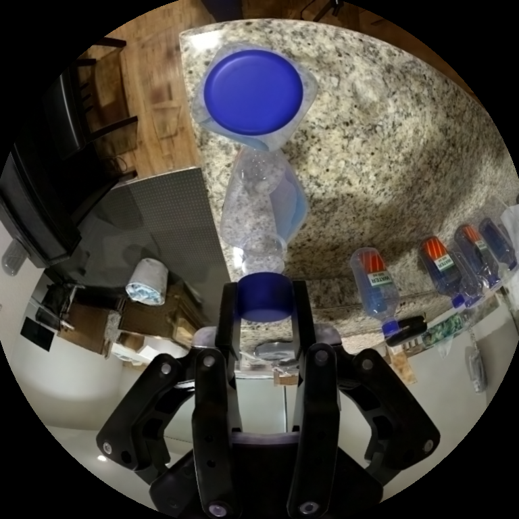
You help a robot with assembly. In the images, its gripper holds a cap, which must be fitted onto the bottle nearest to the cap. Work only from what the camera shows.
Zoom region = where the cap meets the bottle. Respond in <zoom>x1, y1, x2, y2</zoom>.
<zoom>230, 220, 330, 320</zoom>
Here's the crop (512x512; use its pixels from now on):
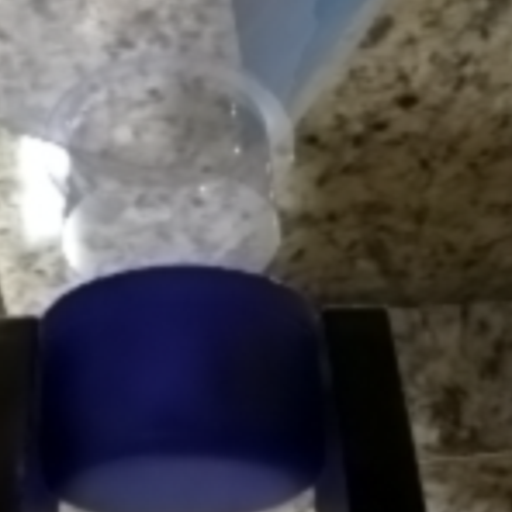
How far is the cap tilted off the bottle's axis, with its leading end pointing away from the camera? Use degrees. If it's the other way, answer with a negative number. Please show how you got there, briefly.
If it were straight, the cap would be seen about 57° from end-on
It's seen about 64° from end-on
Its back end leans 64 - 57 = 7° away from the camera, so its leading end points toward the camera
=> -7
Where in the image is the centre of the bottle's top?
(171, 241)
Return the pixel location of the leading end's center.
(178, 332)
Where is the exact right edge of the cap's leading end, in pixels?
(319, 327)
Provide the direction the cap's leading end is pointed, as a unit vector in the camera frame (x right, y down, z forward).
[-0.01, -0.83, 0.56]
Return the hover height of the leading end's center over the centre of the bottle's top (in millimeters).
12.7 mm
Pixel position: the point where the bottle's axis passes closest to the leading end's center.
(174, 332)
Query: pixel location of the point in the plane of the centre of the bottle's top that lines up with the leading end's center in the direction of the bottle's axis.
(174, 241)
